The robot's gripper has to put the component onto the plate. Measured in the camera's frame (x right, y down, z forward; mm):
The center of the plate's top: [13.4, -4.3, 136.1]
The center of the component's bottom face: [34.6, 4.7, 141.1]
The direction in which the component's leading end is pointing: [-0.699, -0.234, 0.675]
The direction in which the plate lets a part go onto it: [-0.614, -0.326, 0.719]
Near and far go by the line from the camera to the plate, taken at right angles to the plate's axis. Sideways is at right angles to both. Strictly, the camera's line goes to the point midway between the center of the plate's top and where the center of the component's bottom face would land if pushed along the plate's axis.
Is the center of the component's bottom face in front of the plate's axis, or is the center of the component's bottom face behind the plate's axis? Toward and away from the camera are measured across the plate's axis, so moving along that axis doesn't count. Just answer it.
Behind
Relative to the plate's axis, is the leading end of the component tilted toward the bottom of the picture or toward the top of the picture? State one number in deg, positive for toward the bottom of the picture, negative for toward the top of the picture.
6.6
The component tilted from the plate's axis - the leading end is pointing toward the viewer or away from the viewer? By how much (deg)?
Toward, 3.8°
